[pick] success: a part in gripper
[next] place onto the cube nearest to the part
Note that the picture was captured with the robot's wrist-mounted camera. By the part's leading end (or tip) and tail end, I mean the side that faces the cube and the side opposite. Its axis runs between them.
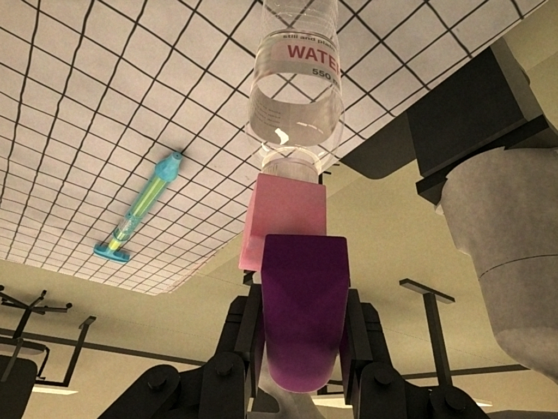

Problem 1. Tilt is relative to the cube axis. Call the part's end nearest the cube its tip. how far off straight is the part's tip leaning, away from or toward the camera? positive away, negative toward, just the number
+13°
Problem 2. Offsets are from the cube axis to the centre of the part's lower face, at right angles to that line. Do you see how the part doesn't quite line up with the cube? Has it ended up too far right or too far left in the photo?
It's ended up too far right.
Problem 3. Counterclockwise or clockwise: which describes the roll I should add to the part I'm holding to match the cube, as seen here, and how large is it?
Clockwise, 15°.
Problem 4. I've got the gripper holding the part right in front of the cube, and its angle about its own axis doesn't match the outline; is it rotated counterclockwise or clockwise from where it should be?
It's rotated 15° counterclockwise from where it should be.
